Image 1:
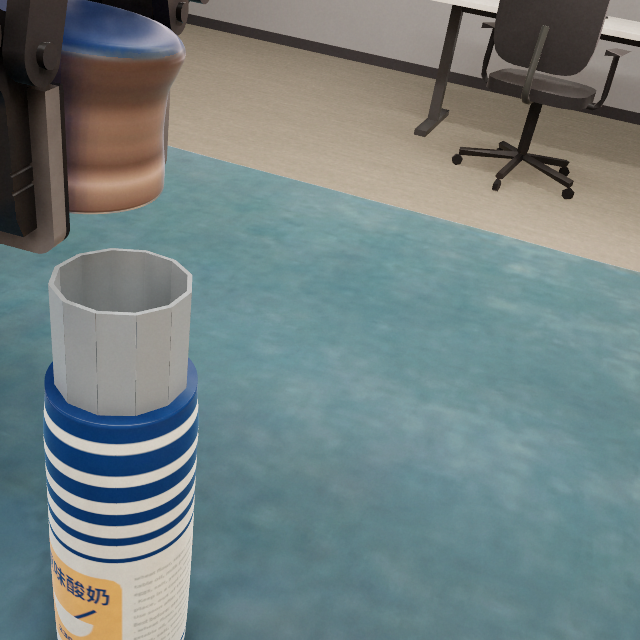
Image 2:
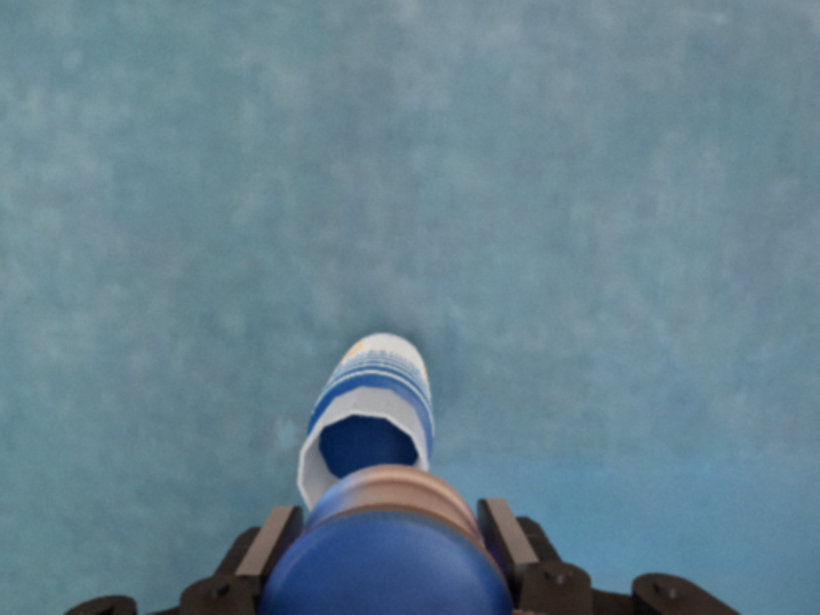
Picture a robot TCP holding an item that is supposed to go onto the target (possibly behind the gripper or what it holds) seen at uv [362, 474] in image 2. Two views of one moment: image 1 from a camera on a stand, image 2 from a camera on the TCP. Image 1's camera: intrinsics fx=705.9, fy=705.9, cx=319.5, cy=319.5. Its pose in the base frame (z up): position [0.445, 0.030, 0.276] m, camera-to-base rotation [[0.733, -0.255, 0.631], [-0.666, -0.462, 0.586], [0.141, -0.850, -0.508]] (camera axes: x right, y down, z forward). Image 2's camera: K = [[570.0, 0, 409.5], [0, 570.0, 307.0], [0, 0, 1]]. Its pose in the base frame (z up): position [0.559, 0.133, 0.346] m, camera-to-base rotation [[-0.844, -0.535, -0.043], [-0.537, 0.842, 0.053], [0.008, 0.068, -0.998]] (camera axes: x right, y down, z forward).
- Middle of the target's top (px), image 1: (123, 279)
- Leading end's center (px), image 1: (71, 173)
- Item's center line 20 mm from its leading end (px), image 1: (74, 96)
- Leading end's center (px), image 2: (391, 558)
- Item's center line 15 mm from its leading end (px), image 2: (389, 586)
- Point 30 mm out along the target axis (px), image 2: (354, 516)
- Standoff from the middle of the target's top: 33.0 mm
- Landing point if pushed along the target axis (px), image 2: (394, 504)
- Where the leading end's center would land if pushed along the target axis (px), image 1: (75, 285)
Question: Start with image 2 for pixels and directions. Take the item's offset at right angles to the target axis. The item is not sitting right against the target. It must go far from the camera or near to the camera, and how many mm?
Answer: Near to the camera, by 8.2 mm.
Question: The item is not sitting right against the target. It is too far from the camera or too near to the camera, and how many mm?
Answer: Too far from the camera, by 8.2 mm.
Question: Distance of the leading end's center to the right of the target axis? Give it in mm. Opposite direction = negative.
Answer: +10.7
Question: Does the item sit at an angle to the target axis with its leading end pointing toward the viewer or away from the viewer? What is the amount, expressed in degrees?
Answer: 5° away
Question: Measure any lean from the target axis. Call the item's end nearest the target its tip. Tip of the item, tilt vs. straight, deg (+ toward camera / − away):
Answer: -5°
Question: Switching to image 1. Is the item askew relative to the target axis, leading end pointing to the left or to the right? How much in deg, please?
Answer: 4° left
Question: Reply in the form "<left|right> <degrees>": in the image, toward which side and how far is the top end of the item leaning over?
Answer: right 4
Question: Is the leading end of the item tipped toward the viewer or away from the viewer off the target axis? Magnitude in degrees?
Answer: 2° away
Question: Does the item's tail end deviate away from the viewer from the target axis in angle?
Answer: No
